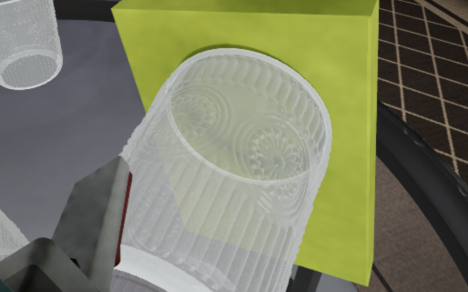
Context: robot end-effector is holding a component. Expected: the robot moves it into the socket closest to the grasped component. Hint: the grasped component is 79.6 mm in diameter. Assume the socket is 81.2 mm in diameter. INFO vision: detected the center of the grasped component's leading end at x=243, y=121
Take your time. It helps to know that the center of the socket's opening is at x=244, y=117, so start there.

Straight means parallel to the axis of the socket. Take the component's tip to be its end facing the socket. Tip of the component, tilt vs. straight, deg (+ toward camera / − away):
-4°

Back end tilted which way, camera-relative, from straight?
Toward the camera.

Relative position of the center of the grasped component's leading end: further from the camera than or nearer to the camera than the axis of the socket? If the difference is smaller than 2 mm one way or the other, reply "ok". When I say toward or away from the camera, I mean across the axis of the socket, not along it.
nearer

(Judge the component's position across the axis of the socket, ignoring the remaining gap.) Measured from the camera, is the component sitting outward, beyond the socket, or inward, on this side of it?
Inward

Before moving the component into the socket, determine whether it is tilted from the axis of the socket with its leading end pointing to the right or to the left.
left
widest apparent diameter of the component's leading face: 174 px
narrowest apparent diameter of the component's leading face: 125 px
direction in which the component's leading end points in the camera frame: [0.38, -0.54, 0.75]
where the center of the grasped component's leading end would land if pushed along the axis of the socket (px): x=249, y=111
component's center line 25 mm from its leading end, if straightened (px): x=221, y=158
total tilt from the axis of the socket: 5°
